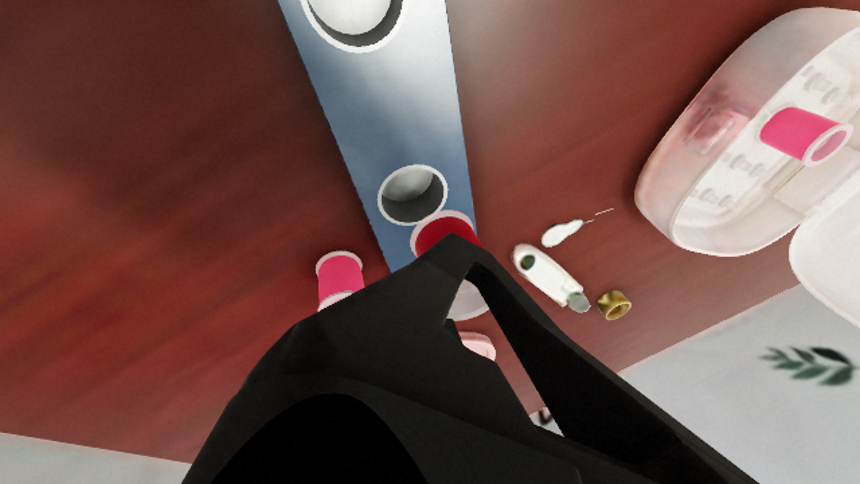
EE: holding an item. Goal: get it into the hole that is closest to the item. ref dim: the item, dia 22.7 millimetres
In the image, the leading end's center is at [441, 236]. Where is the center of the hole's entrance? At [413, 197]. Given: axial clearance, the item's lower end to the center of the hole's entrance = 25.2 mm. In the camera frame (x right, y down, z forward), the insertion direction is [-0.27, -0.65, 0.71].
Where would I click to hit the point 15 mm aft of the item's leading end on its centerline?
[455, 266]

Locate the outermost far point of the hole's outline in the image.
[423, 219]

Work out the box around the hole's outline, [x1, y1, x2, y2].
[381, 168, 444, 222]

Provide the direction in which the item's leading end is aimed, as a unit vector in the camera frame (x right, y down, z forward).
[-0.27, -0.65, 0.72]

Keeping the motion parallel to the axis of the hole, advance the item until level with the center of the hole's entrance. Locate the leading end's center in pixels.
[423, 195]

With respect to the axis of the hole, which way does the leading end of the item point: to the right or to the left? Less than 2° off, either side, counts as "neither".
neither

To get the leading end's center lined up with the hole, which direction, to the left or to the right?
left

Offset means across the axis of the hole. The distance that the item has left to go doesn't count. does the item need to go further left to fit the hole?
yes

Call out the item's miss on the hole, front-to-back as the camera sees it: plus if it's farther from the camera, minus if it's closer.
+1.4 mm
